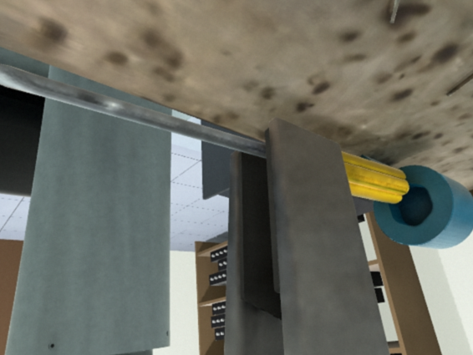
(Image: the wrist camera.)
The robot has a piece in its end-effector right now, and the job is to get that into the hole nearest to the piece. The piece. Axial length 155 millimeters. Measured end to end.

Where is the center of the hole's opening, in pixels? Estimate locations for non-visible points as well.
[409, 204]
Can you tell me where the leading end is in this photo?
[394, 186]
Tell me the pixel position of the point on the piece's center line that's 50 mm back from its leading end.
[319, 166]
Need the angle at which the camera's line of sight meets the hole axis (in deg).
26 degrees
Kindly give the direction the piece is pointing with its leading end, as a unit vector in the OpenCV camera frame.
[0.81, 0.18, 0.56]
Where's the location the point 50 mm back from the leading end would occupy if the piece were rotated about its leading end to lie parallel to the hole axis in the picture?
[331, 164]
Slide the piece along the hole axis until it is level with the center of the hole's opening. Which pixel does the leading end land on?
[396, 187]
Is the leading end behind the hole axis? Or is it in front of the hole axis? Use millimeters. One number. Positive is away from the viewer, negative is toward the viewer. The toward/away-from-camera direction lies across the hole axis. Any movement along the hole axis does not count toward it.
+9
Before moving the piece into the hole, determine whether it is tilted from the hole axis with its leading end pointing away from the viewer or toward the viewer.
toward
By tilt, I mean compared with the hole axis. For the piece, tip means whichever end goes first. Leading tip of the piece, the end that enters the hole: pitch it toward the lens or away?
Away
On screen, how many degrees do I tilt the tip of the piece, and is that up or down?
3°, down
